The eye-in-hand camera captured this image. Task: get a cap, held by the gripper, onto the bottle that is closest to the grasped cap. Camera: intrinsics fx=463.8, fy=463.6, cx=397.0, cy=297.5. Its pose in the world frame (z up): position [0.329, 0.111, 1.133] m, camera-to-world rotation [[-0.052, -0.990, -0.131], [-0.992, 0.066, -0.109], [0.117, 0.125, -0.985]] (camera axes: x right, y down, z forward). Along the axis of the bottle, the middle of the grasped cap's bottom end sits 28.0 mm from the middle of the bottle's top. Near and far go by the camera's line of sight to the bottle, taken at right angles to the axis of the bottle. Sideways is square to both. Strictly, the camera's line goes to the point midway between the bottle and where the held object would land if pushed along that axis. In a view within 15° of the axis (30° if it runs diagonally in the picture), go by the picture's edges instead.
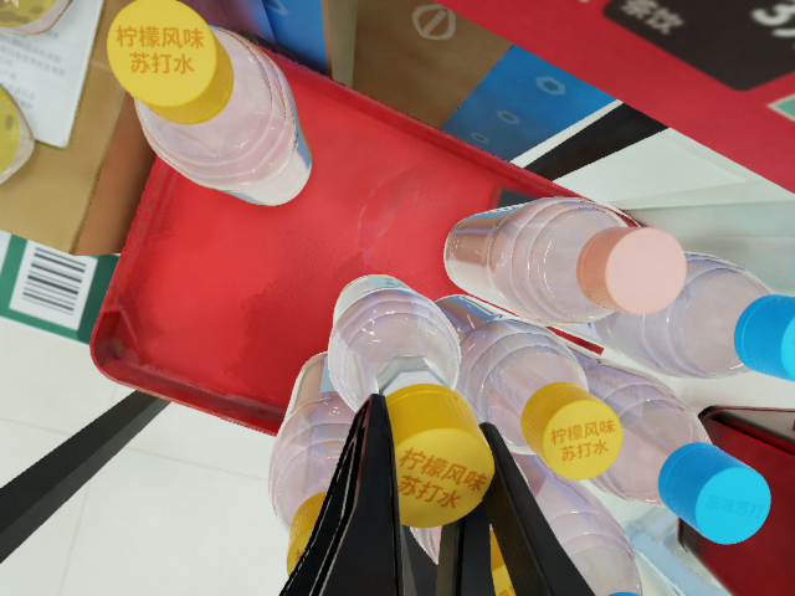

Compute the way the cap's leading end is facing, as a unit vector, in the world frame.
[0.24, 0.06, -0.97]

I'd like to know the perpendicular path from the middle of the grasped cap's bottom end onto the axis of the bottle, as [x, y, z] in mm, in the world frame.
[-1.8, -3.3, 0.0]

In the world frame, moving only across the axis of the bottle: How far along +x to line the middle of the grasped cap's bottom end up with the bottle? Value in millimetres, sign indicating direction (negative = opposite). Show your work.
Move right ≈ 2.6 mm, along [0.33, -0.94, 0.00]
Move farther from the camera ≈ 2.8 mm, along [-0.94, -0.33, 0.00]
x: 2.6 × 0.33 + 2.8 × -0.94 = -1.8 mm
Answer: -1.8

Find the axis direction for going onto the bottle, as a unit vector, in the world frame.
[0.00, 0.00, -1.00]

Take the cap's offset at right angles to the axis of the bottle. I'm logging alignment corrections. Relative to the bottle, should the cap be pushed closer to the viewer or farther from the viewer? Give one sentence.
It should be pushed farther from the viewer.

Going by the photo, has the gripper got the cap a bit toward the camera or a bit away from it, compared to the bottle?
A bit toward the camera, 2.8 mm.

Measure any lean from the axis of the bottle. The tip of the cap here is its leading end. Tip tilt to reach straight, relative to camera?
14° away from the camera.
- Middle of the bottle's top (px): (415, 402)
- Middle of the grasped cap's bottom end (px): (418, 433)
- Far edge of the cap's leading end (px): (436, 473)
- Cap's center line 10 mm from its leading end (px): (427, 457)
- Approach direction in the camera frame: [-0.12, -0.12, 0.99]
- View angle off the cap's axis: 39°
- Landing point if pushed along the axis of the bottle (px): (405, 398)
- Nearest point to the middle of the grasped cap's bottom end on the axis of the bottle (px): (430, 438)
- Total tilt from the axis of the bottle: 14°
